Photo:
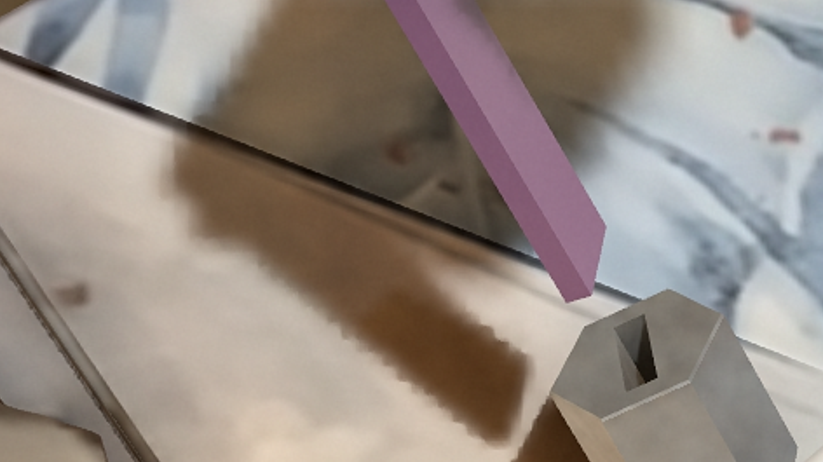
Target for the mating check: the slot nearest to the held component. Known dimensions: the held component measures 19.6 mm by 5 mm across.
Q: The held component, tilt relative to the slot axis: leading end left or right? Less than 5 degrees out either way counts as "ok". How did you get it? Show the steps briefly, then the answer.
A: Leading end at (586, 264)
50 mm back along its center line: (458, 46)
If it were straight, that would be at (460, 46)
The difference has a component of 1.9 px left
At about 5.92 px/mm, that's 1.9 / 5.92 = 0.3 mm
Its tail end leans asin(0.3 / 50) = 0° that way
=> ok
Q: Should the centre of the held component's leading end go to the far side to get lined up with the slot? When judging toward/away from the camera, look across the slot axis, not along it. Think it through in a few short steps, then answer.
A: Leading end at (586, 264), slot at (635, 352)
Gap along the axis ≈ 26.4 mm
Pushed straight in, it lands at (649, 372)
Its miss has a component of 24.4 px to the near side
Scale that way ≈ 3.05 px/mm
Offset = 24.4 / 3.05 = 8.0 mm
=> Yes
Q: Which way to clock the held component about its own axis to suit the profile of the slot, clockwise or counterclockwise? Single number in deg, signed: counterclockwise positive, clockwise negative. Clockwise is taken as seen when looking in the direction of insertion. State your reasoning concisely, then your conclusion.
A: Across its leading end, its midline runs from (573, 268) to (599, 260)
Matched to the slot, that would run from (573, 270) to (599, 258)
So it's rolled about 15° clockwise
=> 15
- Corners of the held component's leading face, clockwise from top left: (581, 233), (606, 226), (591, 295), (566, 303)
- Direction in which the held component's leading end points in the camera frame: [0.44, 0.73, 0.52]
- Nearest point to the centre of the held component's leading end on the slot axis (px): (572, 245)
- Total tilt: 0 degrees
